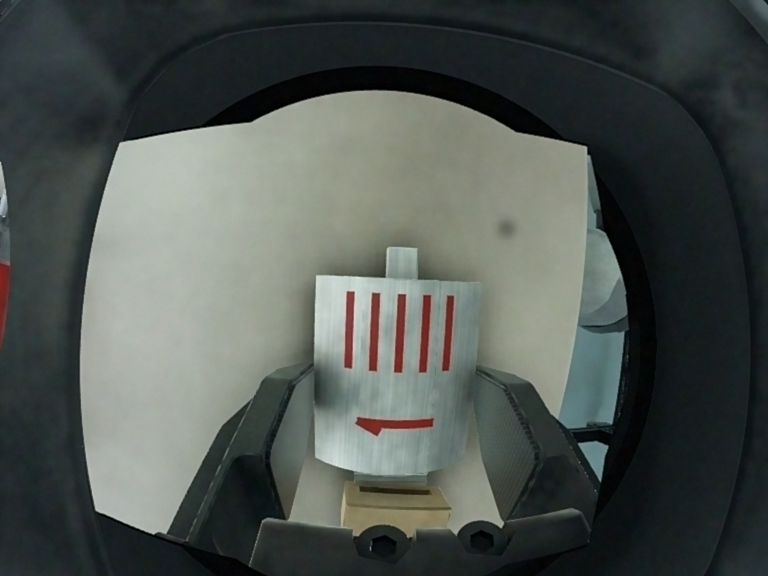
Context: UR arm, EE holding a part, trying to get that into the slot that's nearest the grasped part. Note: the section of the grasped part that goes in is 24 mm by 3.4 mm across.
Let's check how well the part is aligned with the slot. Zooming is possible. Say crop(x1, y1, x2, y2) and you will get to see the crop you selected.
crop(150, 176, 550, 576)
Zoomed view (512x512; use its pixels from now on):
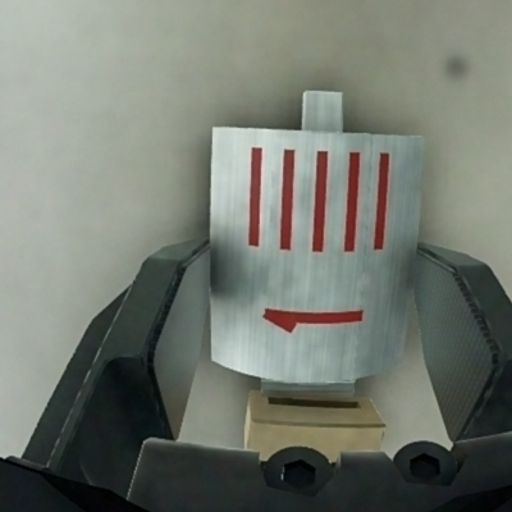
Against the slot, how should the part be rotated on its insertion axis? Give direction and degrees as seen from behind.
Anticlockwise 4°
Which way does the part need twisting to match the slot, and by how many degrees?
Counterclockwise, 4°
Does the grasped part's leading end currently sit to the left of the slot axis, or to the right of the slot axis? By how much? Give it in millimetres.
2.4 mm left
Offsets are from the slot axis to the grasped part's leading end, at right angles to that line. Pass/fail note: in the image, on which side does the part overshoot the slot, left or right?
Left
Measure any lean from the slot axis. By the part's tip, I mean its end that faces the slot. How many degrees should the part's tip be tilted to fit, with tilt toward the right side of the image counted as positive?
-5°
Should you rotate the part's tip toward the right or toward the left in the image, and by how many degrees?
Toward the left, 5°
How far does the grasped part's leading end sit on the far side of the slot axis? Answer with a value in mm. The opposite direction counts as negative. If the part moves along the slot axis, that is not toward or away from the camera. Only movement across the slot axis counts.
+0.2
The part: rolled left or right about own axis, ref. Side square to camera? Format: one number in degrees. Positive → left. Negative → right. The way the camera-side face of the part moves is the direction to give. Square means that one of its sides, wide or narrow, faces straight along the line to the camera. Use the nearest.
-5
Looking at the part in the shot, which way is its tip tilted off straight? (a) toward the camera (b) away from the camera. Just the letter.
b
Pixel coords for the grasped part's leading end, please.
(307, 394)
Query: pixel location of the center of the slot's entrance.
(314, 403)
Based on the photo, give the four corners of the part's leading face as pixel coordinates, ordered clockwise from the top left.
(261, 390), (351, 391), (353, 398), (260, 397)
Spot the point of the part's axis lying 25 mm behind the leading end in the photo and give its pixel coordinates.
(312, 312)
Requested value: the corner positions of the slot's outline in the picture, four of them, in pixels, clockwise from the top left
(268, 396), (357, 401), (360, 408), (269, 403)
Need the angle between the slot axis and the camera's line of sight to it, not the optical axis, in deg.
61
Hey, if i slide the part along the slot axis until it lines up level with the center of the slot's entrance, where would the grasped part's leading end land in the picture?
(305, 401)
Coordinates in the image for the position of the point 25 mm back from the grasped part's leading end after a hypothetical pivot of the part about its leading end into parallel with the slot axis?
(322, 308)
